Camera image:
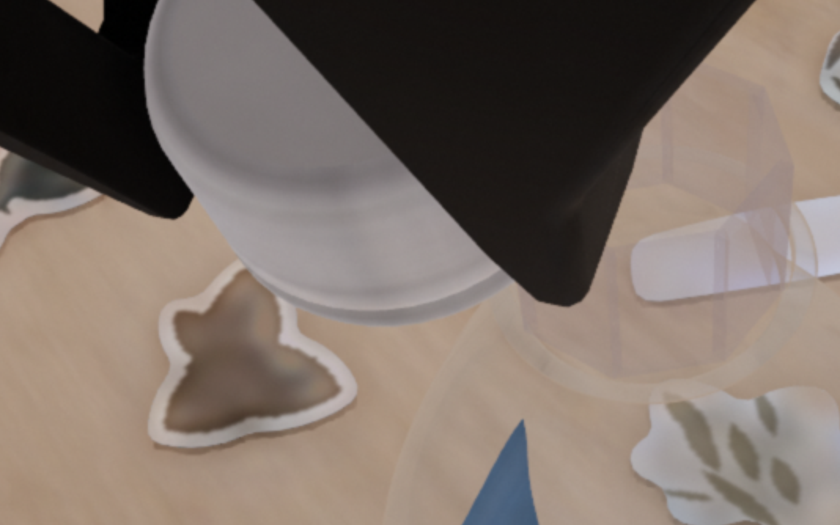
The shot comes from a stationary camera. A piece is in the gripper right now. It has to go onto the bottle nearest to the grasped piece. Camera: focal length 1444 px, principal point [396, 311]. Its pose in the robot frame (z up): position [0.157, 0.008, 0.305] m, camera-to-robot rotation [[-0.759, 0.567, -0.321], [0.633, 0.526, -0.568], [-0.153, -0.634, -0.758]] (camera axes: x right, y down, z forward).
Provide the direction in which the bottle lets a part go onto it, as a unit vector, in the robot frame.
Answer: [0.00, 0.00, -1.00]

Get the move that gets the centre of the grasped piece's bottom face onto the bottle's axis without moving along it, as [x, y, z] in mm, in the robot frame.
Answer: [-19.4, 8.3, 0.0]

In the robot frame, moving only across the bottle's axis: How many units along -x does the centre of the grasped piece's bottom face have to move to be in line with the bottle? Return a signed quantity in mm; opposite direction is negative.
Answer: 19.4

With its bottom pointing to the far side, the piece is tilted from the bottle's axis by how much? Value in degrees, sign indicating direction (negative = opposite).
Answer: 13

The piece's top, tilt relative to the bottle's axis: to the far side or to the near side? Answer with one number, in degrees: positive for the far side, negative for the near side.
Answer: -13

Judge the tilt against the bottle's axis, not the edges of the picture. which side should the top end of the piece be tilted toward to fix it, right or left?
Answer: right

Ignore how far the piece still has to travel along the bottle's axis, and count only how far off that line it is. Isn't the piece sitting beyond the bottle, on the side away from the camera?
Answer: No
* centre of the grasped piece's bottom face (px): [407, 169]
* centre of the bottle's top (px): [639, 148]
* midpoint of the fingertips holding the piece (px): [382, 193]
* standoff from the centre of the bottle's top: 6.4 mm
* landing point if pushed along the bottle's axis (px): [417, 220]
